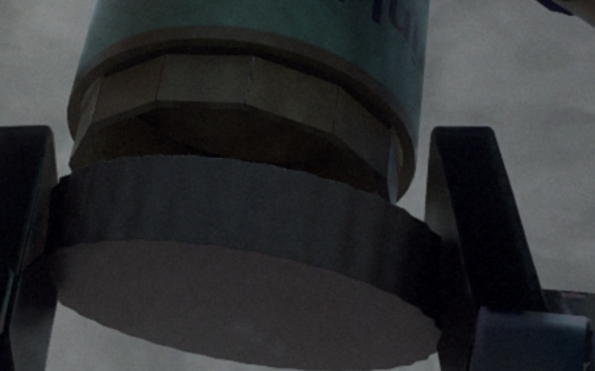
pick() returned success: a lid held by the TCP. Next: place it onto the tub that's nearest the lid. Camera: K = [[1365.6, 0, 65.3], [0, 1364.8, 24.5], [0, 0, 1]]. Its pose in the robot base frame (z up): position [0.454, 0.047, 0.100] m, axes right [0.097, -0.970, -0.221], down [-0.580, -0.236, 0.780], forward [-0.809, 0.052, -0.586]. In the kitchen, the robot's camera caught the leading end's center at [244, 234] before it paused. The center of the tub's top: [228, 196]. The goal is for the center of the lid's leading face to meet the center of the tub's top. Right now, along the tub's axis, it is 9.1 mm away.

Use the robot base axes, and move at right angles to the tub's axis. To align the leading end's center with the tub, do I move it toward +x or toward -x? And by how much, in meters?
-x, 0.007 m
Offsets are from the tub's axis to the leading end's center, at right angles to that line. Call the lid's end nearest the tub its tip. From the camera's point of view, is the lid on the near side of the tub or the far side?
The near side.
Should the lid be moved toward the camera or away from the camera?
away from the camera
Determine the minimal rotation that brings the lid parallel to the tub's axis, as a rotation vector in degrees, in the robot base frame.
[-2, 10, 0]
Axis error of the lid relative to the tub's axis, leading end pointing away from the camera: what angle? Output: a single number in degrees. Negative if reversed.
-10
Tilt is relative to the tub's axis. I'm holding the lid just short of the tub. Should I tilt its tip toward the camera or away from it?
Away from the camera.
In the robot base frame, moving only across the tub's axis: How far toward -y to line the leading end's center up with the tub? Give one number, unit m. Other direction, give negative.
-0.002
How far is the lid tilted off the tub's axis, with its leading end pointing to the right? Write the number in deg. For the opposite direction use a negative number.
-1
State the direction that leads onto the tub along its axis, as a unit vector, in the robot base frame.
[0.00, 0.00, -1.00]
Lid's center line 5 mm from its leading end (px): [238, 273]
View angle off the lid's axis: 71°
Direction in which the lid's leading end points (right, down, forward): [0.20, -0.88, 0.44]
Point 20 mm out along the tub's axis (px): [203, 335]
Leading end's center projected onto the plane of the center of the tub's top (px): [255, 171]
